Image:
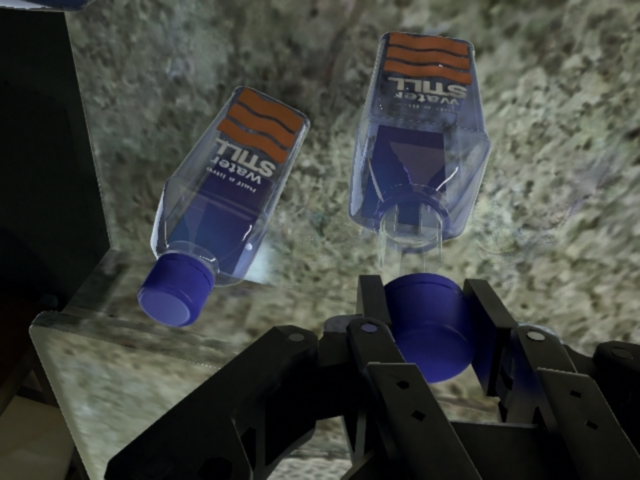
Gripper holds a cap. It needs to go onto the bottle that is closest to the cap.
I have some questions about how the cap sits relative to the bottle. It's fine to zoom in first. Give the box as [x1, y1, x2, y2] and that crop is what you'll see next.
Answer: [330, 230, 530, 430]
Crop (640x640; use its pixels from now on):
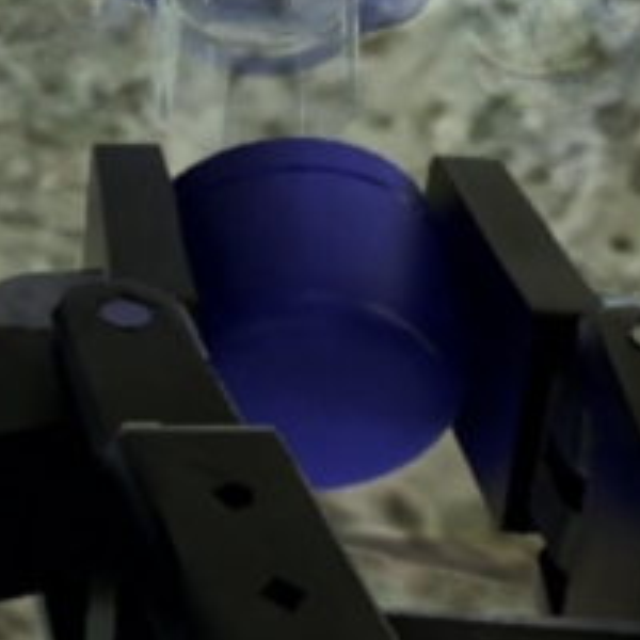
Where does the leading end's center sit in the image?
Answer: (284, 243)
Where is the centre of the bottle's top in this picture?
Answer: (254, 90)
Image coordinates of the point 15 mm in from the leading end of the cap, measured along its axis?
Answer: (300, 352)
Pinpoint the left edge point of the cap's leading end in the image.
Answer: (138, 247)
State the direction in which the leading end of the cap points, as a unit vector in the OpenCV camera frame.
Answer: [0.05, -0.63, 0.77]
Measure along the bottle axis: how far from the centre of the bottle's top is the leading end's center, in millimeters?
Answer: 25.1 mm
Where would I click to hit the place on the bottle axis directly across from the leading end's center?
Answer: (246, 243)
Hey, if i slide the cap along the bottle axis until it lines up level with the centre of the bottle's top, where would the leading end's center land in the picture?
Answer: (289, 89)
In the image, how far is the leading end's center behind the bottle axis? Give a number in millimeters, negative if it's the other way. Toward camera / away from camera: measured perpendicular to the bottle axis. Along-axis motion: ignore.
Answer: -0.4
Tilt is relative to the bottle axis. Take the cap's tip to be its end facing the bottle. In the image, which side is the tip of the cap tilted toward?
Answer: Left
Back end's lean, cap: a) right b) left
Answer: a
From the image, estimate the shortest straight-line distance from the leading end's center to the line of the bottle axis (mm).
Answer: 4.1
